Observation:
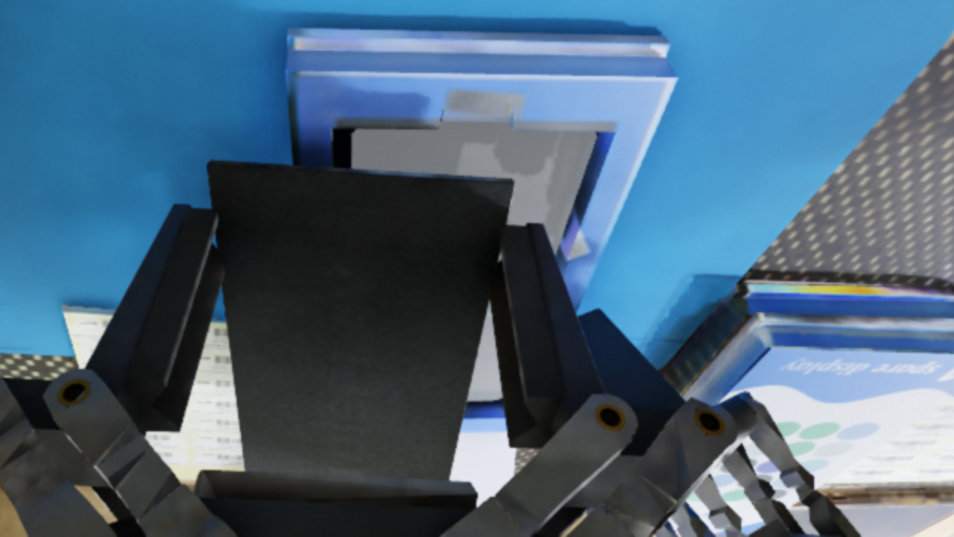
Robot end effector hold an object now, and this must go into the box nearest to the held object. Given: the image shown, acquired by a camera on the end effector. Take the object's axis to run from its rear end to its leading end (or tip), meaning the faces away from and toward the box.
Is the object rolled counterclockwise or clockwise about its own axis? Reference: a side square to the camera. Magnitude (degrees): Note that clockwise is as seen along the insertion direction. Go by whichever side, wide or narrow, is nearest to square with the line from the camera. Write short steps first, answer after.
Across its leading end, its midline runs from (234, 376) to (468, 389)
Square to the camera, that would run from (234, 375) to (468, 390)
So it's rolled about 1° counterclockwise
=> 1° counterclockwise

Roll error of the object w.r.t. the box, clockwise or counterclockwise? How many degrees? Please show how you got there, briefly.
Across its leading end, its midline runs from (234, 376) to (468, 389)
Matched to the box, that would run from (234, 378) to (468, 387)
So it's rolled about 1° clockwise
=> 1° clockwise

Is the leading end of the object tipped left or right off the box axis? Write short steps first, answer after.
Leading end at (351, 383)
10 mm back along its center line: (350, 407)
If it were straight, that would be at (351, 410)
The difference has a component of 1.4 px left
At about 3.06 px/mm, that's 1.4 / 3.06 = 0.5 mm
Its rear end leans asin(0.5 / 10) = 3° that way, so its leading end points right
=> Right

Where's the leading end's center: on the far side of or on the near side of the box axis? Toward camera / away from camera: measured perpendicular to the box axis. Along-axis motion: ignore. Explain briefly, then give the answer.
Leading end at (351, 383), box at (443, 307)
Gap along the axis ≈ 31.3 mm
Pushed straight in, it lands at (352, 307)
Its miss has a component of 5.4 px to the near side
Scale that way ≈ 1.58 px/mm
Offset = 5.4 / 1.58 = 3.4 mm
=> Near side

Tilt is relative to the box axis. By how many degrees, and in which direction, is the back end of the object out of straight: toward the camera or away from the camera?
9°, toward the camera

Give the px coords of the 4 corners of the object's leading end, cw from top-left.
(207, 159), (515, 178), (439, 519), (250, 509)

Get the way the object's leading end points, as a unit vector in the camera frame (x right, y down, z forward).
[0.02, -0.60, 0.80]

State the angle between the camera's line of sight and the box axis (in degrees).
55
